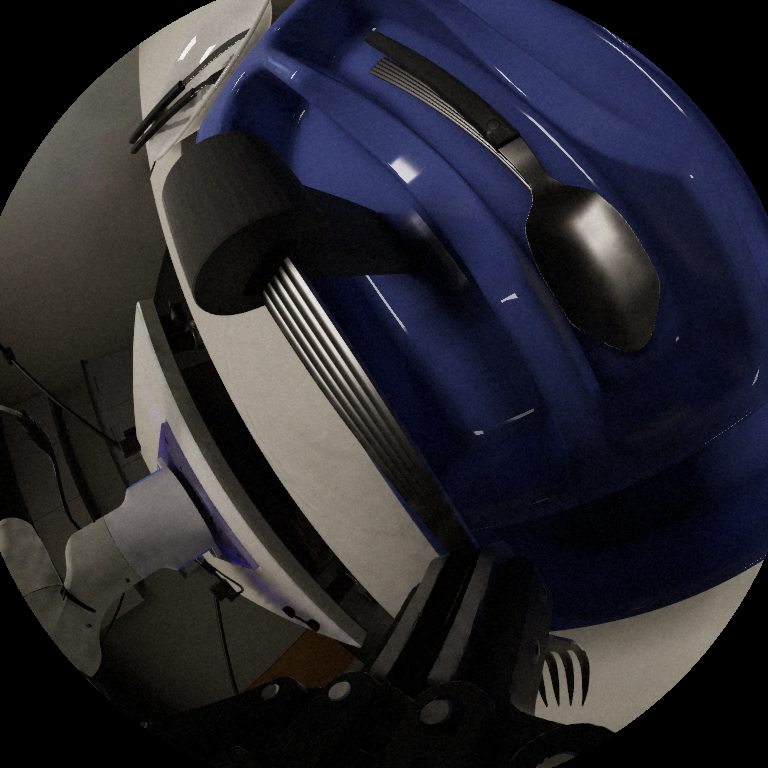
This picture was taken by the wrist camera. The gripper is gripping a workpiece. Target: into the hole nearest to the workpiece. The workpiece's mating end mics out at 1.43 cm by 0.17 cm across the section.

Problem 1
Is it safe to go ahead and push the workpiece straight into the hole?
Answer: No. Tilt the workpiece's back end 3° left, pivoting on its leading end. Then guide it straight in.
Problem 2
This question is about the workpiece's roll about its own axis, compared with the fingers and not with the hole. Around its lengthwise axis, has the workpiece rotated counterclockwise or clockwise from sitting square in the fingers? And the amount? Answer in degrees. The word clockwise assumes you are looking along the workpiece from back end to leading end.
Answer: 7° counterclockwise
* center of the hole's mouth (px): [266, 269]
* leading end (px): [272, 274]
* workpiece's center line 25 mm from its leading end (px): [331, 363]
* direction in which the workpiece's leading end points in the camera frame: [-0.57, -0.82, -0.01]
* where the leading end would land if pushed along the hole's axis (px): [269, 269]
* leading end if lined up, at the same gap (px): [269, 274]
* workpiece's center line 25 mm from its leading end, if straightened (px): [325, 367]
